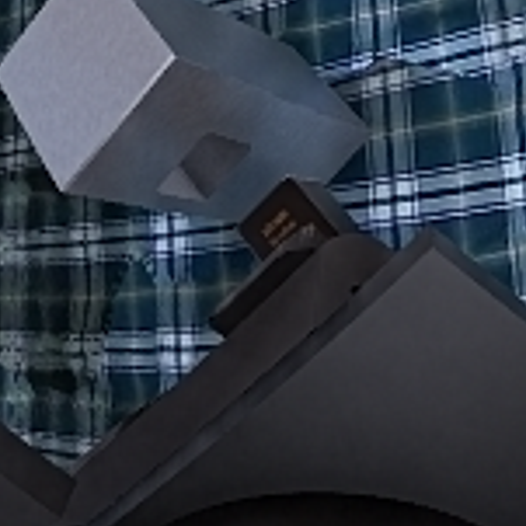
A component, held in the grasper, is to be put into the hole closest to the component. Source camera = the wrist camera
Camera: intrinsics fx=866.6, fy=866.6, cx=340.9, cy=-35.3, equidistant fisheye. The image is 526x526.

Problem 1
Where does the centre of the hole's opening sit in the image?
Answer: x=205, y=168
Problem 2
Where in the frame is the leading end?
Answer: x=276, y=201
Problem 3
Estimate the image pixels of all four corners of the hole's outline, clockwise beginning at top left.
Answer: x=206, y=131, x=254, y=145, x=205, y=201, x=154, y=192
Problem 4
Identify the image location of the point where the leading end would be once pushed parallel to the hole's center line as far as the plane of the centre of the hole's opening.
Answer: x=238, y=155
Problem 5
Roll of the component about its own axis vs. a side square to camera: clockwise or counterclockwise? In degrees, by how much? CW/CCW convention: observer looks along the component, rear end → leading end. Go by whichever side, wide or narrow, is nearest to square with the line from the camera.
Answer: Counterclockwise, 20°
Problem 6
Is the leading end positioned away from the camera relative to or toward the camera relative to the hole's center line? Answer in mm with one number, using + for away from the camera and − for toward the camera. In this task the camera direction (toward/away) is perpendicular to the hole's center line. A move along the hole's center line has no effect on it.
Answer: 4.7
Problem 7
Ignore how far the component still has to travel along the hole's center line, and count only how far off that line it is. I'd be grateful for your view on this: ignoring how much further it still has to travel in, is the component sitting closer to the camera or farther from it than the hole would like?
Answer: farther
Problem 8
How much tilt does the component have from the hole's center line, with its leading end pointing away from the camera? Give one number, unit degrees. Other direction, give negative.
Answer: -7
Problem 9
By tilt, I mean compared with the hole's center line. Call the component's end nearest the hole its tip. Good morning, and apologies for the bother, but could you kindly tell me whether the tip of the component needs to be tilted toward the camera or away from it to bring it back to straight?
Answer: Away
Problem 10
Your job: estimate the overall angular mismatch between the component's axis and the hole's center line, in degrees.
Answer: 7°
